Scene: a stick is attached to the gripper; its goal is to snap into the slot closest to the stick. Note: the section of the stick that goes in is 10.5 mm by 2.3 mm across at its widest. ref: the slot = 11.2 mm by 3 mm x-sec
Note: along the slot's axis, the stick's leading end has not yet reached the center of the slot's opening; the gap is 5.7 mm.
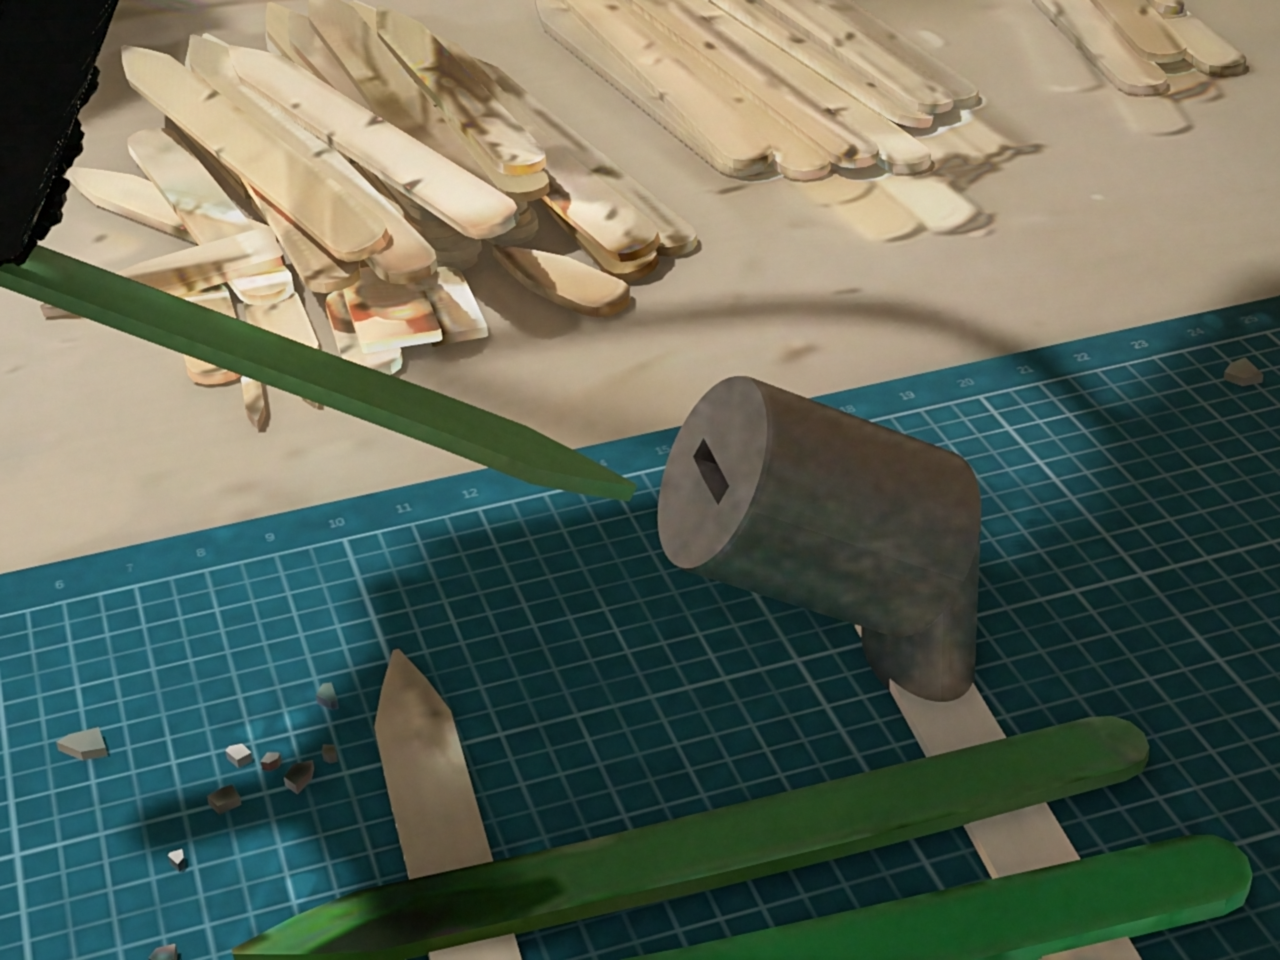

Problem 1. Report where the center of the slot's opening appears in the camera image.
(710, 471)
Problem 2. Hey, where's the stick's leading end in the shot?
(633, 492)
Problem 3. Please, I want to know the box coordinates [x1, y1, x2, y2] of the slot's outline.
[692, 437, 729, 506]
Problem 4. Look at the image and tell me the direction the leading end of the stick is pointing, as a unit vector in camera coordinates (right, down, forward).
[0.85, 0.31, 0.42]
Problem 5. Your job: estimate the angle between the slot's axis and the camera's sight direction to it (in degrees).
63
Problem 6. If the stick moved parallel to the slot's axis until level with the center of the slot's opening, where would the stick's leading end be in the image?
(673, 505)
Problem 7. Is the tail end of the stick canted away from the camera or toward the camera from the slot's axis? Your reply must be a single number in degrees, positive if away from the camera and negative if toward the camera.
+1
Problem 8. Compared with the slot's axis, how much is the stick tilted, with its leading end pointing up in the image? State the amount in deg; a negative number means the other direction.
-2
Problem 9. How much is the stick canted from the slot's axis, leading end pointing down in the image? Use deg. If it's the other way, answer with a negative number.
+2
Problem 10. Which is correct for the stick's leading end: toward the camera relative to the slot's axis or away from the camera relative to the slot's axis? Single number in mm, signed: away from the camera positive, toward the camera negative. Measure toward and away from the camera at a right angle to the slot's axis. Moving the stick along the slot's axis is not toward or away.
+6
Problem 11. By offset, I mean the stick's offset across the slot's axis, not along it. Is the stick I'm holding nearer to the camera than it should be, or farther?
It's farther than it should be.
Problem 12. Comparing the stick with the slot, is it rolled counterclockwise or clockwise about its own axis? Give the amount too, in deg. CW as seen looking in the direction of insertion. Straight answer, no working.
0°
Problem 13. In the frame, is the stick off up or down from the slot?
down
